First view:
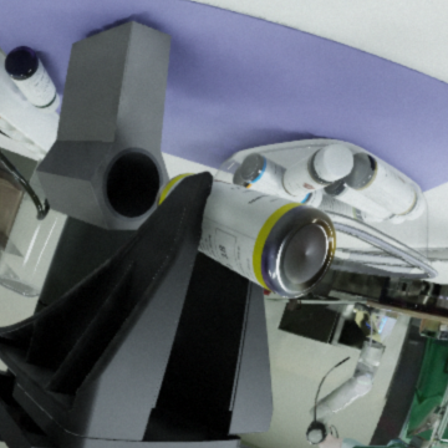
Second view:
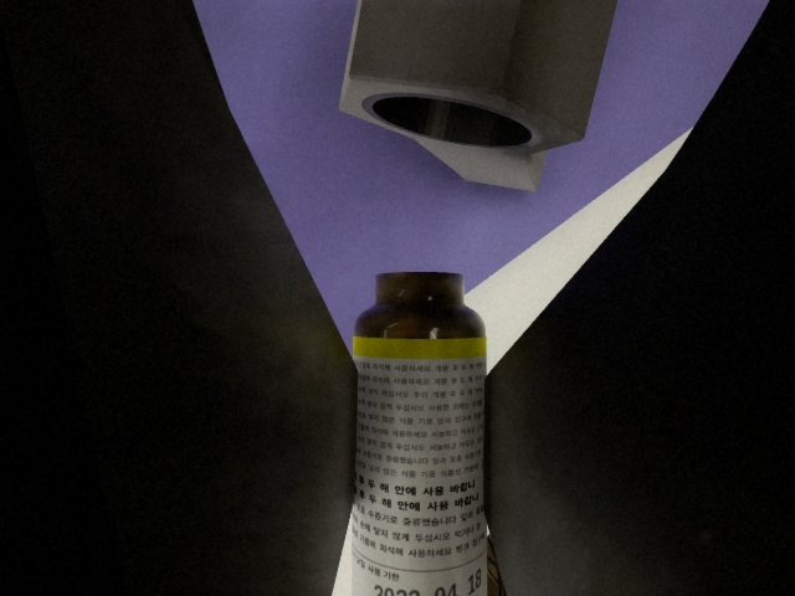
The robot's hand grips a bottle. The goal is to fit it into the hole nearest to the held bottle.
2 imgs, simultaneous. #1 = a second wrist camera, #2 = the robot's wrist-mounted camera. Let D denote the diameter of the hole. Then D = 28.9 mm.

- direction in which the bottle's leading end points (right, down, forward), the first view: [-0.47, -0.09, 0.88]
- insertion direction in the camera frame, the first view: [-0.68, -0.03, 0.74]
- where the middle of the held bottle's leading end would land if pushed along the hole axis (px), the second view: (451, 120)
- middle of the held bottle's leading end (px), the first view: (174, 199)
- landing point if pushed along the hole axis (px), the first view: (132, 191)
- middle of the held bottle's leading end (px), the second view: (419, 275)
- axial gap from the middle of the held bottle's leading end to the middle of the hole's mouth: 27.7 mm
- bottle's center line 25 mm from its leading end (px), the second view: (419, 414)

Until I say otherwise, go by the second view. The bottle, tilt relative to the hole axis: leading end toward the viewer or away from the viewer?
away

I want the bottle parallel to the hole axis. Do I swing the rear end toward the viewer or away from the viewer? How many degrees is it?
away, 9°
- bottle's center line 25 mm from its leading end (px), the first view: (209, 214)
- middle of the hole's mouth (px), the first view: (134, 184)
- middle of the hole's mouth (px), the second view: (451, 124)

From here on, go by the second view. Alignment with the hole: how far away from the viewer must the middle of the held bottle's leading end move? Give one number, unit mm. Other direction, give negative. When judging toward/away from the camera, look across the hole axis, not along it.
+3.2

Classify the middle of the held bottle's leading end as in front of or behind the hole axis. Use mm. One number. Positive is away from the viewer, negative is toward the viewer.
-3.2
